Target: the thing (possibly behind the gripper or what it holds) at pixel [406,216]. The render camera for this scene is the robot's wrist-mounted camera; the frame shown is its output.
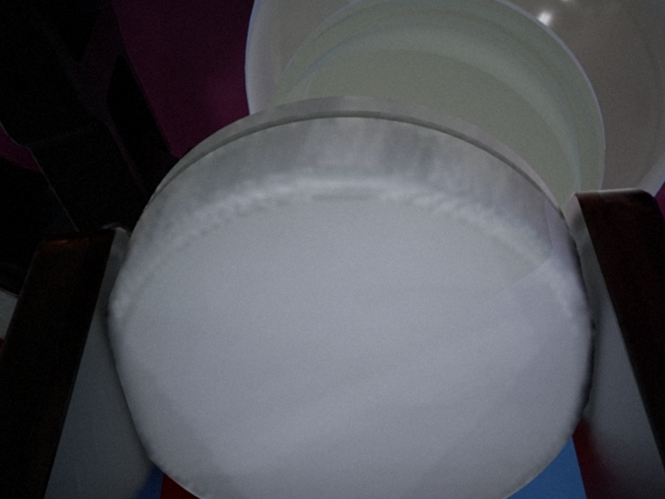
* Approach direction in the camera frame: [0.20, -0.48, 0.86]
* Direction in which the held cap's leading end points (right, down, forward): [0.00, -0.59, 0.81]
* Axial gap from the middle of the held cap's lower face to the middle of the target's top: 17 mm
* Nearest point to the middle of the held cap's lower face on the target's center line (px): (373, 298)
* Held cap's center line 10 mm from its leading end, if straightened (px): (326, 360)
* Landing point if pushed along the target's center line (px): (390, 215)

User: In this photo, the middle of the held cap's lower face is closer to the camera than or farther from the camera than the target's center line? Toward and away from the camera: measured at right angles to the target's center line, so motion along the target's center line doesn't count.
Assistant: Farther

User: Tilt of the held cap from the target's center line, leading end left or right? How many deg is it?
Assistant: Left, 12.8°

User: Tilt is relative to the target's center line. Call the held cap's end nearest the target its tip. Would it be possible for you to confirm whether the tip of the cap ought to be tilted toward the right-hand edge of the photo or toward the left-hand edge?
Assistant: It ought to be tilted toward the right-hand edge.

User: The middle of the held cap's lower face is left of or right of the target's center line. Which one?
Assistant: Left

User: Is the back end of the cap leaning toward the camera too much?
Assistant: No
